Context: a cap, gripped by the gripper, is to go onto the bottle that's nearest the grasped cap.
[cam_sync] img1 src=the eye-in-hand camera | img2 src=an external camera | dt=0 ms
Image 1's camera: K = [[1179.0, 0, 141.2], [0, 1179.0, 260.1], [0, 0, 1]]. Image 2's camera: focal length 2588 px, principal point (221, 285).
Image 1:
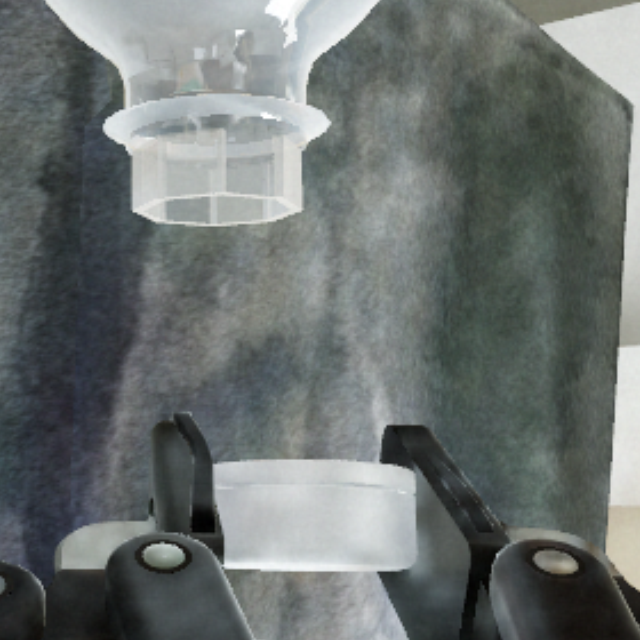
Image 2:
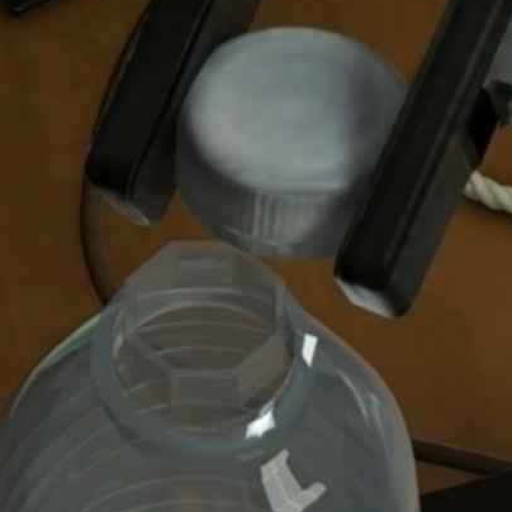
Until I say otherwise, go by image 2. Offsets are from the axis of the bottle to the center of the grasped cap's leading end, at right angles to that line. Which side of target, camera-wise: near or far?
Near.
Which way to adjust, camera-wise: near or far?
Far.
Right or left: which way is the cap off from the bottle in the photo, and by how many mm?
Right, 10 mm
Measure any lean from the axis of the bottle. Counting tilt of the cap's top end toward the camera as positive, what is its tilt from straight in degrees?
-7°
